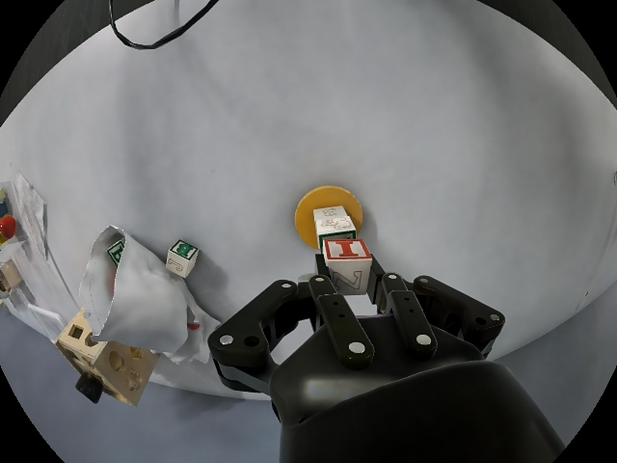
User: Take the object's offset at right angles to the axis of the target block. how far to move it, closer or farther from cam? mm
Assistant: closer, 2 mm
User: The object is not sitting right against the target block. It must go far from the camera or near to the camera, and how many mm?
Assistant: Near to the camera, by 2 mm.
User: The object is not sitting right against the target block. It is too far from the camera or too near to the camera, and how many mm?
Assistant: Too far from the camera, by 2 mm.
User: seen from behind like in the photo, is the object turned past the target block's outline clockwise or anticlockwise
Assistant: clockwise
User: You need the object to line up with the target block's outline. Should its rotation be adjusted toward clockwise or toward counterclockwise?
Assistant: It should be adjusted toward counterclockwise.
